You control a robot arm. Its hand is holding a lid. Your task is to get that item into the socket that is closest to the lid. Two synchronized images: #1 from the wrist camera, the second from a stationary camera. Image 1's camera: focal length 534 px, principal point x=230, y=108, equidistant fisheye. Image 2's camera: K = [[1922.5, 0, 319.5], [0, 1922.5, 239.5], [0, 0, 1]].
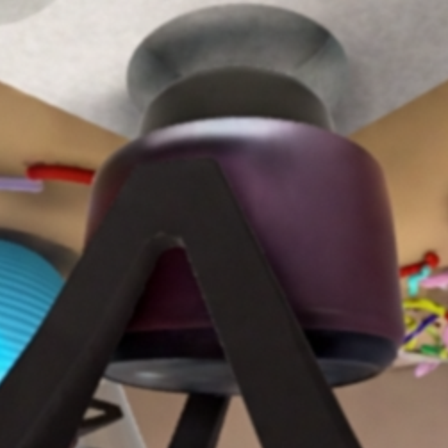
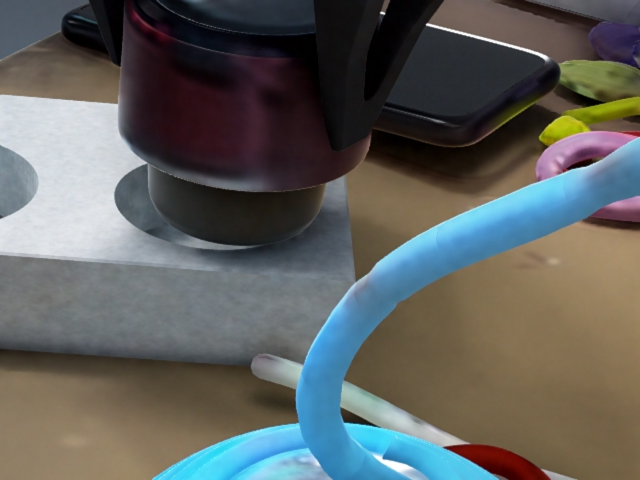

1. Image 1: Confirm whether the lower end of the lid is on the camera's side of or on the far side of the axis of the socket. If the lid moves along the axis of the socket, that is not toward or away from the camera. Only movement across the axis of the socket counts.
far side
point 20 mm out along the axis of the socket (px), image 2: x=216, y=137
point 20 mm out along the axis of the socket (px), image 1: x=239, y=155
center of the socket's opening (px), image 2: x=210, y=200
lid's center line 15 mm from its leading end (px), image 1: x=235, y=171
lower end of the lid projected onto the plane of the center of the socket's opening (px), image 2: x=233, y=216
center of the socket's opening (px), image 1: x=237, y=86
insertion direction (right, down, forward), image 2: [-0.11, 0.87, 0.48]
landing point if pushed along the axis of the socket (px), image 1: x=235, y=111

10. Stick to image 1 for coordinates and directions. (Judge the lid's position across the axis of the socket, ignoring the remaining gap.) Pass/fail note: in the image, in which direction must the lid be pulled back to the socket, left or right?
Right

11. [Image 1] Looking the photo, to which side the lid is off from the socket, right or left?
Left
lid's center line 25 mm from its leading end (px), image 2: x=241, y=125
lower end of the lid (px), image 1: x=235, y=120

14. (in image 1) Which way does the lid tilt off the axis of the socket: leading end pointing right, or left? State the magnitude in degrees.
1° right
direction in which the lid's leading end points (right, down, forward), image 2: [-0.10, 0.86, 0.50]
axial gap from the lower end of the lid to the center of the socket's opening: 3.1 mm
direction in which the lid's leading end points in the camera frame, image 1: [0.00, -0.80, 0.59]
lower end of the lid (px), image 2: x=234, y=206
